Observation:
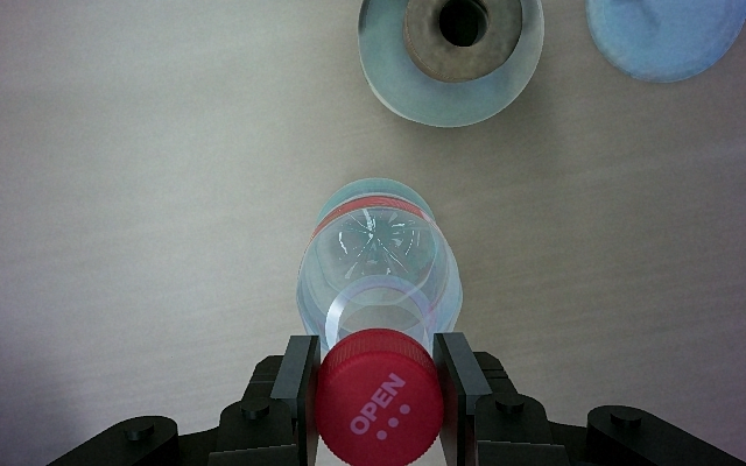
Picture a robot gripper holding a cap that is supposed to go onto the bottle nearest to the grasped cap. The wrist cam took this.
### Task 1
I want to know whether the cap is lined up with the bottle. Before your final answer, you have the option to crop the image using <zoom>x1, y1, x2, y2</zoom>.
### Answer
<zoom>220, 176, 510, 466</zoom>
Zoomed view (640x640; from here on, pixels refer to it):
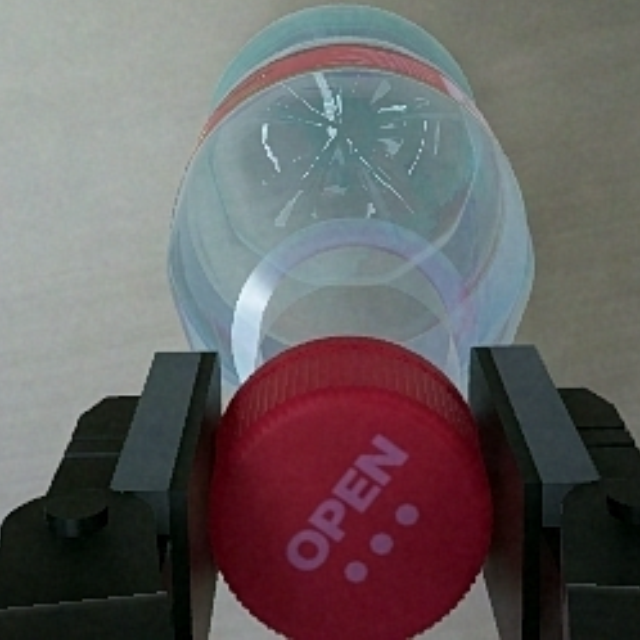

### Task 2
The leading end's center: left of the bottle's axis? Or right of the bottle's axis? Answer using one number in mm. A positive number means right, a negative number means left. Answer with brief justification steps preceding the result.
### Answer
Leading end at (347, 463), bottle at (354, 339)
Gap along the axis ≈ 32.4 mm
Pushed straight on, it lands at (343, 357)
Its miss has a component of 11.7 px left
Scale that way ≈ 7.68 px/mm
Offset = 11.7 / 7.68 = 1.5 mm
Answer: -1.5

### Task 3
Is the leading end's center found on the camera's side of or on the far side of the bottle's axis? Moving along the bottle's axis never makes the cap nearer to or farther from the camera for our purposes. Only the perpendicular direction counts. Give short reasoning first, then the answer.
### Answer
Leading end at (347, 463), bottle at (354, 339)
Gap along the axis ≈ 32.4 mm
Pushed straight on, it lands at (343, 357)
Its miss has a component of 17.8 px away from the camera
Scale that way ≈ 7.31 px/mm
Offset = 17.8 / 7.31 = 2.4 mm
Answer: far side

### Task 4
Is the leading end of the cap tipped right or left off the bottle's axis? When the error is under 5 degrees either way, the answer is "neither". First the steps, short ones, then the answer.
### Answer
Leading end at (347, 463)
10 mm back along its center line: (349, 504)
If it were straight, that would be at (348, 505)
The difference has a component of 0.9 px right
At about 9.91 px/mm, that's 0.9 / 9.91 = 0.1 mm
Its tail end leans asin(0.1 / 10) = 1° that way, so its leading end points left
Answer: neither

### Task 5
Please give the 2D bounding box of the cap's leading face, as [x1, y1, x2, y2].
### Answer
[214, 335, 480, 586]

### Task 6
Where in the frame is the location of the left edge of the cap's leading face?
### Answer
(213, 469)

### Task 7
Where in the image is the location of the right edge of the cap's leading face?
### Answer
(481, 456)

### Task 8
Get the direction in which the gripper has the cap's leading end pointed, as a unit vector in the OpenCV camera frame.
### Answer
[-0.02, -0.18, 0.98]

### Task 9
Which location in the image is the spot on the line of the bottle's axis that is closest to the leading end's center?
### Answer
(360, 441)

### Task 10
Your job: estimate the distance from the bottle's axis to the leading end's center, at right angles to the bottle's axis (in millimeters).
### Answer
2.9 mm
